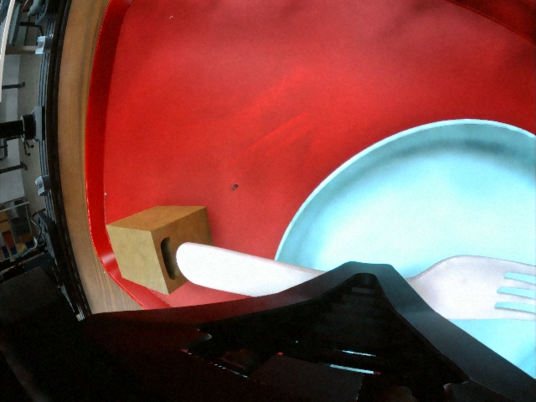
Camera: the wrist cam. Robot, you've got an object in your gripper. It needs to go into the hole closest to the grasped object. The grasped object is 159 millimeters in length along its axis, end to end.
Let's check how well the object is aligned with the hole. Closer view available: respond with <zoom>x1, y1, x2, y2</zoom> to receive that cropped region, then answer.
<zoom>70, 110, 310, 350</zoom>
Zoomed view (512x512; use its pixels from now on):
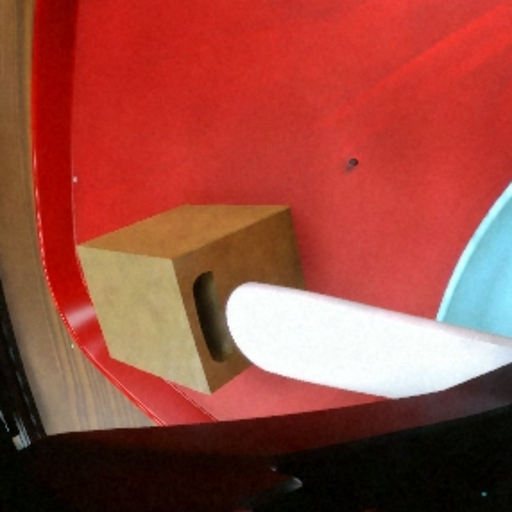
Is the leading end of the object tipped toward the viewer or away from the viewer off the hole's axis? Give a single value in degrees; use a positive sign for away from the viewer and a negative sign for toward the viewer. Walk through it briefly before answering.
Leading end at (231, 322)
50 mm back along its center line: (419, 357)
If it were straight, that would be at (421, 356)
The difference has a component of 1.6 px toward the viewer
At about 2.42 px/mm, that's 1.6 / 2.42 = 0.7 mm
Its back end leans asin(0.7 / 50) = 1° that way, so its leading end points away from the viewer
So: 1
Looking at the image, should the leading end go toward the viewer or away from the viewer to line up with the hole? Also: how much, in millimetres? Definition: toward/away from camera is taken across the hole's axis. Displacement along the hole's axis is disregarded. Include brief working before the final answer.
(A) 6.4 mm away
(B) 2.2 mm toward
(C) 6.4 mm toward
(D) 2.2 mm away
Leading end at (231, 322), hole at (211, 319)
Gap along the axis ≈ 14.4 mm
Pushed straight in, it lands at (193, 314)
Its miss has a component of 18.7 px toward the viewer
Scale that way ≈ 2.9 px/mm
Offset = 18.7 / 2.9 = 6.4 mm
So: A
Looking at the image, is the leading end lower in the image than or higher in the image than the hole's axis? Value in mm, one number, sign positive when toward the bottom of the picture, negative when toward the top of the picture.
-0.4
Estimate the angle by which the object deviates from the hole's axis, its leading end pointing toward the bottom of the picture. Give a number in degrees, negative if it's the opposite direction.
0
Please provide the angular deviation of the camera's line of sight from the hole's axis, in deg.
42
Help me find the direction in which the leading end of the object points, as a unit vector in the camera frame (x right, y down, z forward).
[-0.88, 0.00, 0.47]
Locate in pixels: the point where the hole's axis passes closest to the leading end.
(250, 328)
